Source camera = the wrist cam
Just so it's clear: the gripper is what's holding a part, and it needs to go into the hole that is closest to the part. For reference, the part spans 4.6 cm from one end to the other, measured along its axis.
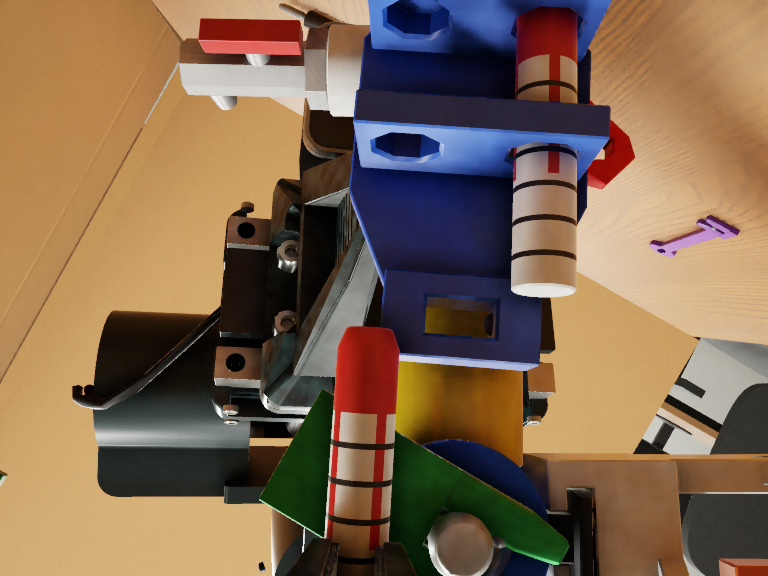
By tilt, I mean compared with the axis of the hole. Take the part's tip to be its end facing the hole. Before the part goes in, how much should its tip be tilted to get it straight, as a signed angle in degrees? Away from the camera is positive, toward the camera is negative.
+4°
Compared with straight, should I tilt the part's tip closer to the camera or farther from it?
Farther from the camera.
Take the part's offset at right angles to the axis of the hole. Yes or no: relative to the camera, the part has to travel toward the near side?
Yes
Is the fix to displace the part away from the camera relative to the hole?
No
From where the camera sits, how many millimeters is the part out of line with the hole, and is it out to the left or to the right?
4 mm, to the left
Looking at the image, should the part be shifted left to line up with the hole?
No
